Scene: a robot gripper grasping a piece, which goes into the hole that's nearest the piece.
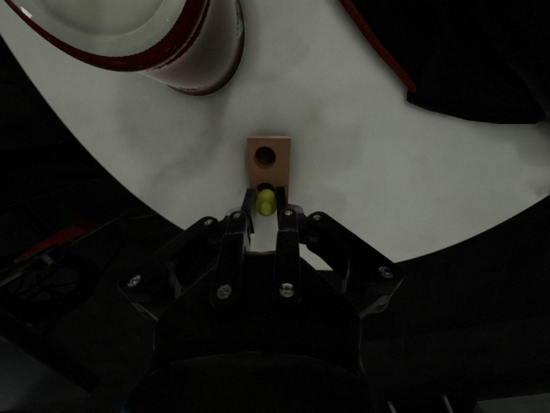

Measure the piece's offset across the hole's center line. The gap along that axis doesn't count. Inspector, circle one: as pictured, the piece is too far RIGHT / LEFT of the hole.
Right
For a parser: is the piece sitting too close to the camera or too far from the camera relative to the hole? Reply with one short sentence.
It is too far from the camera.
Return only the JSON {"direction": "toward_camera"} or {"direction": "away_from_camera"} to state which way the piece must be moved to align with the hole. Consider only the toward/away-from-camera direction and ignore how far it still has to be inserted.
{"direction": "toward_camera"}
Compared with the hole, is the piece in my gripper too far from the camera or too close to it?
It's too far from the camera.
